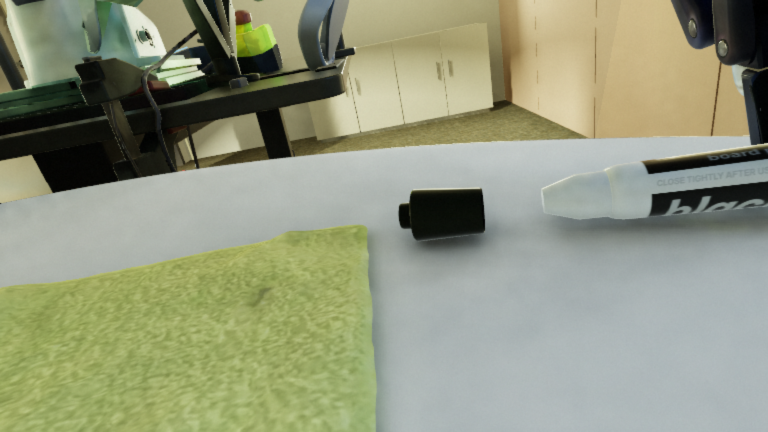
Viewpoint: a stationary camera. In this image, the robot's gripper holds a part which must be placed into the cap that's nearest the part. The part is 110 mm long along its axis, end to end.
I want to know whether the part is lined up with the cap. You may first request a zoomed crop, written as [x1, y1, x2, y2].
[400, 110, 710, 420]
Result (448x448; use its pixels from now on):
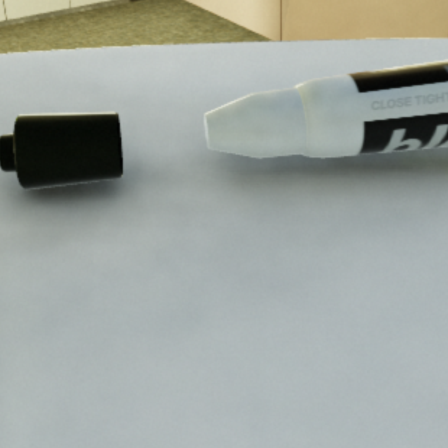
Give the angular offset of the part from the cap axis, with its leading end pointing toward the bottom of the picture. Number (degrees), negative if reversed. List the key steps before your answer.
Leading end at (206, 131)
30 mm back along its center line: (357, 113)
If it were straight, that would be at (357, 119)
The difference has a component of 6.2 px toward the top of the picture
At about 4.74 px/mm, that's 6.2 / 4.74 = 1.3 mm
Its tail end leans asin(1.3 / 30) = 2° that way, so its leading end points toward the bottom of the picture
So: 2
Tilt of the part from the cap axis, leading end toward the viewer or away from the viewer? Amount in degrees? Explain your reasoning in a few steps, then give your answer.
If it were straight, the part would be seen about 95° from end-on
It's seen about 94° from end-on
Its tail end leans 95 - 94 = 1° toward the viewer, so its leading end points away from the viewer
So: Away, 1°
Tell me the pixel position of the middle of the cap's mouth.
(119, 145)
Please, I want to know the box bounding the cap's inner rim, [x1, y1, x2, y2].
[116, 113, 121, 177]
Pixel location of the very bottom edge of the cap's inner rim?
(121, 177)
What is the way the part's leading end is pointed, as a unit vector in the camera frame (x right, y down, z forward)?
[-0.95, 0.11, 0.29]
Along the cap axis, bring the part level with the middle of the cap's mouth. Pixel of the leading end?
(119, 137)
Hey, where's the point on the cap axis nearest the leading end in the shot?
(208, 138)
